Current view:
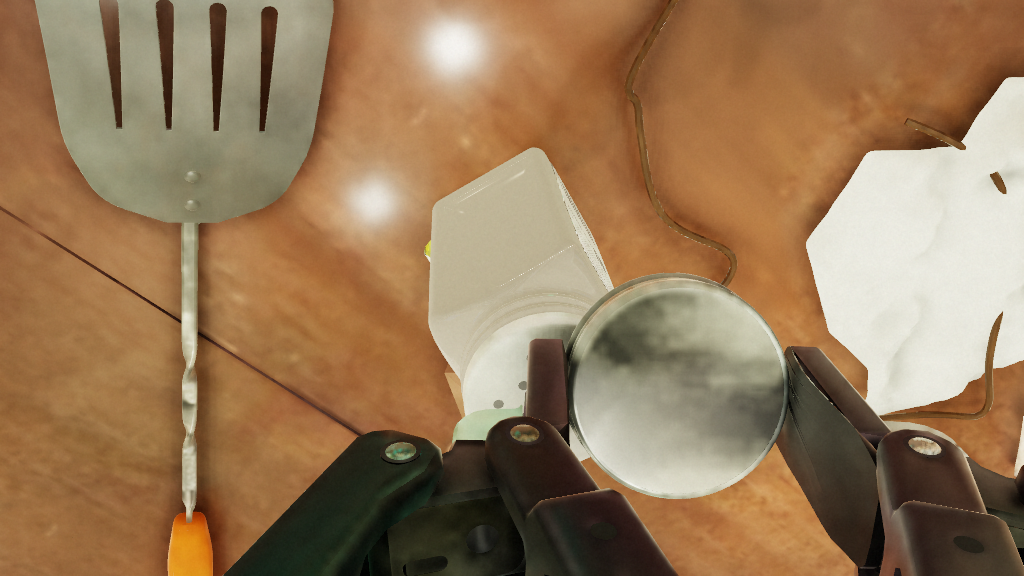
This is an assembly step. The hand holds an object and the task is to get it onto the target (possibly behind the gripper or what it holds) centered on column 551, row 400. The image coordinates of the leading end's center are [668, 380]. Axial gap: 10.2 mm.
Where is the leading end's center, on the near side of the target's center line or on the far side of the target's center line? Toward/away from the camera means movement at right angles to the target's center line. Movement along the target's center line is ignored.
Near side

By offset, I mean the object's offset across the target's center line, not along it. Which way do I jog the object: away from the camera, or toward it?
away

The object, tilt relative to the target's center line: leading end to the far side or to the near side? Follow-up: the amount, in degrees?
Far side, 23°

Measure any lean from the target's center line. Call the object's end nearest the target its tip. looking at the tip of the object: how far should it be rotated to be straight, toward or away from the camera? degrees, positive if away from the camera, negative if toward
-23°
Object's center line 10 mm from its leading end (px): [678, 390]
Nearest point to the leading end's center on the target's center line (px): [558, 428]
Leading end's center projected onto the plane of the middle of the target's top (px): [656, 354]
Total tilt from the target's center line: 23°
